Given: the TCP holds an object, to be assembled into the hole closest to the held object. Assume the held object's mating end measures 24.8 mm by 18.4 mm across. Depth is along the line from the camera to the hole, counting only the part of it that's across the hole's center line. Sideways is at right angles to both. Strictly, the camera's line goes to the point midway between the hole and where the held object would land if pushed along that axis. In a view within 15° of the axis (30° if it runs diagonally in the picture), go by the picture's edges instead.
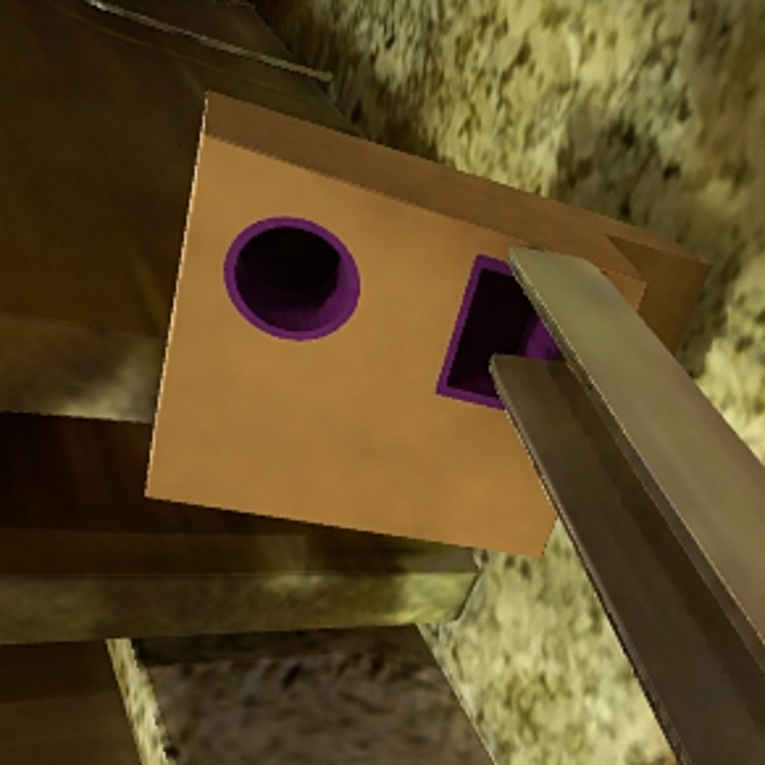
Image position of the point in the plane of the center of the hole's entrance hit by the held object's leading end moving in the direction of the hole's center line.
x=532, y=304
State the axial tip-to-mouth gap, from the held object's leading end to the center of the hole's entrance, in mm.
4.1
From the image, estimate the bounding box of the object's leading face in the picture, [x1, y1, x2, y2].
[488, 244, 587, 373]
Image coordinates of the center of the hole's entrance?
x=509, y=341
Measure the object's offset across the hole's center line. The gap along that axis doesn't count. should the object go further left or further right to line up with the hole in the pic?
further left
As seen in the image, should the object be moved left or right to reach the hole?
Left
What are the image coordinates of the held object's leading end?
x=537, y=312
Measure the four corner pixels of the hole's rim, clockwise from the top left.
x=482, y=266, x=573, y=295, x=534, y=407, x=445, y=386
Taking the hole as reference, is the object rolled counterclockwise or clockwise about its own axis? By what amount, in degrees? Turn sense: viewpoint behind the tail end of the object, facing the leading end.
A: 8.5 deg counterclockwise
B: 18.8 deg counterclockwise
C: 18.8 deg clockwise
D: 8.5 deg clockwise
A
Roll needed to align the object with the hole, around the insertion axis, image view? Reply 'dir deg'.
cw 8.5
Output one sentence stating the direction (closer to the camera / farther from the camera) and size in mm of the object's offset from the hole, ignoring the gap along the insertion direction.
The object is 4.4 mm closer to the camera.
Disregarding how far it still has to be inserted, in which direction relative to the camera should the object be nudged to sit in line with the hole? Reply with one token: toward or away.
away
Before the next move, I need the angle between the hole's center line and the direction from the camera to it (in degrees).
25.0
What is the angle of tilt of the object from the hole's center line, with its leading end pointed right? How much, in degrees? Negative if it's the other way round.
-0.3
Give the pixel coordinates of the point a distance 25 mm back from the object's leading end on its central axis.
x=569, y=362
